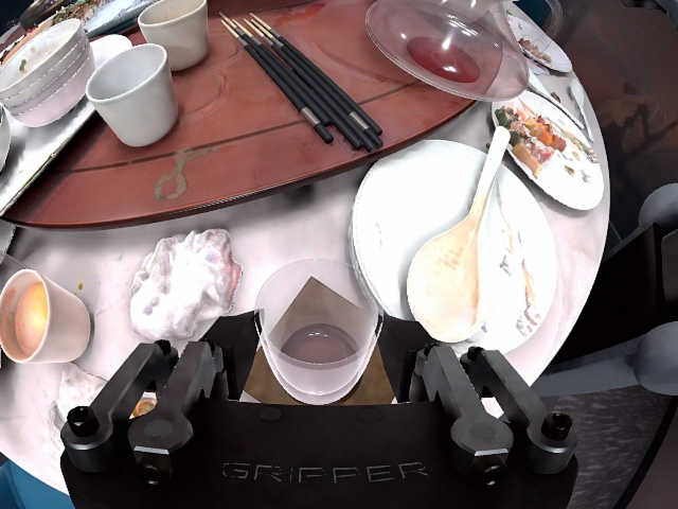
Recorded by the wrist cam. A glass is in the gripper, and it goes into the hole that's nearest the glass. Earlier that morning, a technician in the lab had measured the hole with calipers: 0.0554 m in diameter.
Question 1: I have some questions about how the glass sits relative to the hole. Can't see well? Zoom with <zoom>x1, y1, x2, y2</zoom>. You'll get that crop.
<zoom>220, 280, 390, 450</zoom>
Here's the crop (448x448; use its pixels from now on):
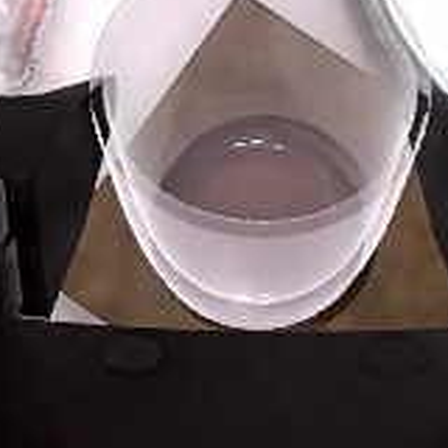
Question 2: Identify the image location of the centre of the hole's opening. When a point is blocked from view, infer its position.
(266, 228)
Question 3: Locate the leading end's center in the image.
(257, 228)
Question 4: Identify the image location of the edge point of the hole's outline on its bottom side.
(265, 340)
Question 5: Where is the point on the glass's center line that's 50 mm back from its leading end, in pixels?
(259, 126)
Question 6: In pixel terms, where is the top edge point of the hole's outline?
(267, 115)
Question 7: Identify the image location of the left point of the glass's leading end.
(150, 227)
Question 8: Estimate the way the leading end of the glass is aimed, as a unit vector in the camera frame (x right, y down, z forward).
[-0.07, 0.66, 0.75]
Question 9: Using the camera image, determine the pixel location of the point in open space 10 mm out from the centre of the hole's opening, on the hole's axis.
(269, 228)
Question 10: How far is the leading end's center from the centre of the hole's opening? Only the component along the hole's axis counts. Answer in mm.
Hard to tell from nearly end-on: probably 6 to 28 mm. A look from the side would settle it.
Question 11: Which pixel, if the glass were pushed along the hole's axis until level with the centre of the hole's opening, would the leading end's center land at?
(254, 228)
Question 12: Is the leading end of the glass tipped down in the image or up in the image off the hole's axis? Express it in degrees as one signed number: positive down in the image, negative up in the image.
21.1
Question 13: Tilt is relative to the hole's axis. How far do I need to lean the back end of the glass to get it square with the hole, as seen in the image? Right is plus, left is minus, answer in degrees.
2.9°
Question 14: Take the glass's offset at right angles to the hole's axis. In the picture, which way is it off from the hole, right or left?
left
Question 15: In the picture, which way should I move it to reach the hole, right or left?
right
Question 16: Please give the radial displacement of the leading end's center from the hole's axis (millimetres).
2.7 mm
